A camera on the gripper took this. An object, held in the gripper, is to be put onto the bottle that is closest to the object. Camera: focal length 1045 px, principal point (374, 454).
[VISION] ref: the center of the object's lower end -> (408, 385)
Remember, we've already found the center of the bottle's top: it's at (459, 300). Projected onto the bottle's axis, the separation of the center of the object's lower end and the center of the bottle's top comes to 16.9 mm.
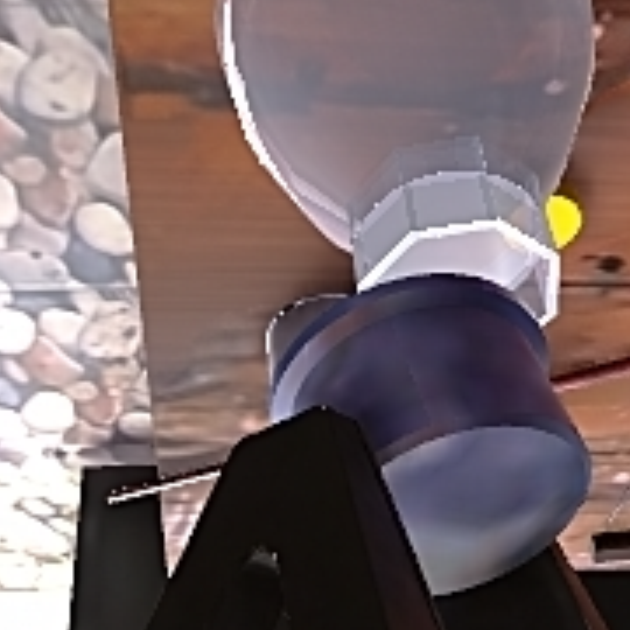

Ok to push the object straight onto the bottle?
Not yet. Tilt the object's back end 9.4 deg left, pivoting on its leading end. Move the object 8.0 mm right and 5.2 mm away from the camera. Then guide it straight on.
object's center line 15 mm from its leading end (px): (446, 482)
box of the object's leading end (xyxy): [269, 272, 542, 478]
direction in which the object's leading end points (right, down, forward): [-0.25, -0.74, 0.62]
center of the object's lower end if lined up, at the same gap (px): (480, 400)
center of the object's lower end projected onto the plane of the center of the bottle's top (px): (392, 283)
